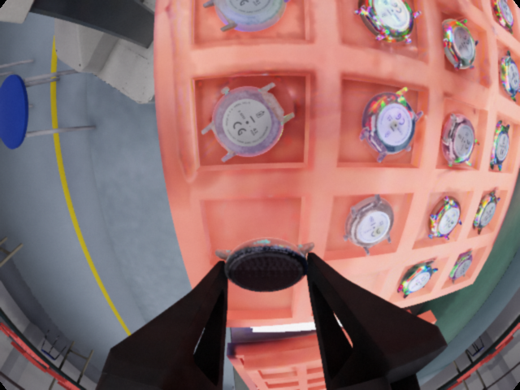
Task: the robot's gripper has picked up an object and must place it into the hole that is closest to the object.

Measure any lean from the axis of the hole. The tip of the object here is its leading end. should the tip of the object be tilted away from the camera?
yes
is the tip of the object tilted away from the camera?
no
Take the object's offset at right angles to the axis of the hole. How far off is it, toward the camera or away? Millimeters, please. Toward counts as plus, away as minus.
+7.0 mm
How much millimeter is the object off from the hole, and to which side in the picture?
7.5 mm to the right
